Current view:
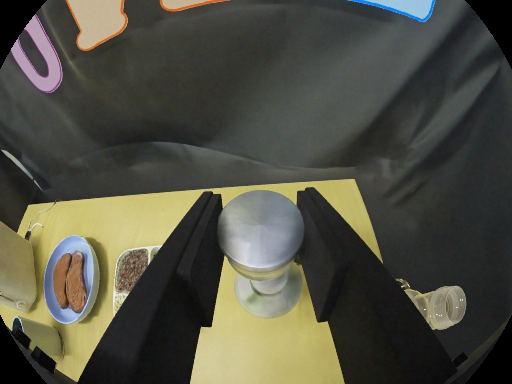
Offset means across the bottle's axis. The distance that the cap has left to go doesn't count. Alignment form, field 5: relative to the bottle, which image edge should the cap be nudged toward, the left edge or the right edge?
Right edge
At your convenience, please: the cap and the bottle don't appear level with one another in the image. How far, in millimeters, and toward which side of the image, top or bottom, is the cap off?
Toward the bottom, 1.9 mm
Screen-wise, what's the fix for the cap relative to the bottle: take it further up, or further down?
Take it further up on the screen.
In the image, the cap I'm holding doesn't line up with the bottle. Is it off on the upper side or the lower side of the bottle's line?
lower
